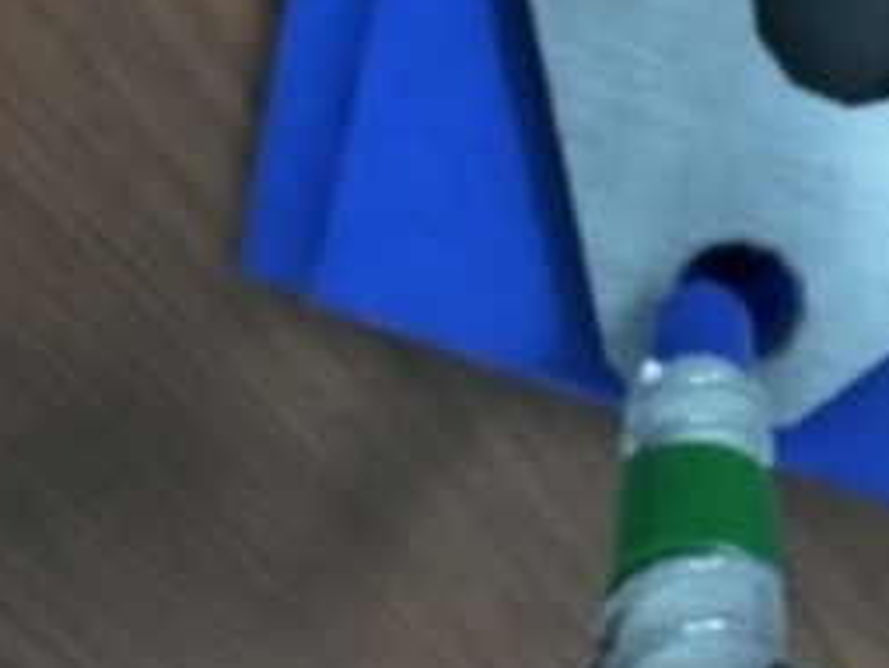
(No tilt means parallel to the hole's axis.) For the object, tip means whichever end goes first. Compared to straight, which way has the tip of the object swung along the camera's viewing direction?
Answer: Toward the camera

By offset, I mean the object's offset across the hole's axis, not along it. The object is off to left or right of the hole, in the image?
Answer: Left

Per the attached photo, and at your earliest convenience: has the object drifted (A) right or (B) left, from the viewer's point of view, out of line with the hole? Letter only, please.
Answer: B

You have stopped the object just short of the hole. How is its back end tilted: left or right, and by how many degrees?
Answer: Left, 2°

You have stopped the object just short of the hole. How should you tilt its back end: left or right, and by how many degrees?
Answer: Right, 2°

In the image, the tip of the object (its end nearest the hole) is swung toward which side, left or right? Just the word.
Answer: right
